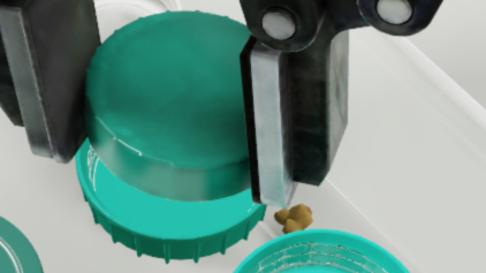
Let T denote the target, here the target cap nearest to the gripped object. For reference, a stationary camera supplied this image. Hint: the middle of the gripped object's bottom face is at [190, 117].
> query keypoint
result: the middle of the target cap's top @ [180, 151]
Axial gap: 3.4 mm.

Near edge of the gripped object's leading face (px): [188, 202]
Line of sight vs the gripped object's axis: 40°
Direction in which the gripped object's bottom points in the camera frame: [-0.19, 0.59, 0.79]
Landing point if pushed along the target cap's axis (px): [190, 127]
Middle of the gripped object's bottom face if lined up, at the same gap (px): [181, 142]
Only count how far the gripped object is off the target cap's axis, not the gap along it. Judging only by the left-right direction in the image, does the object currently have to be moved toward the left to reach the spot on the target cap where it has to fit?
Yes
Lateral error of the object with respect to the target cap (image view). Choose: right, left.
Right
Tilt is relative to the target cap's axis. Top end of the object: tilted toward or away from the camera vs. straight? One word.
away
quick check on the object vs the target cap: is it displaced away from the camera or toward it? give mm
away from the camera, 6.0 mm
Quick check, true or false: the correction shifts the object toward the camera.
True
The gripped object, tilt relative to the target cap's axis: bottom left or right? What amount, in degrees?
Left, 1°
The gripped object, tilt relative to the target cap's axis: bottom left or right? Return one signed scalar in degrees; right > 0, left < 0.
-1
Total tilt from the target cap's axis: 5°
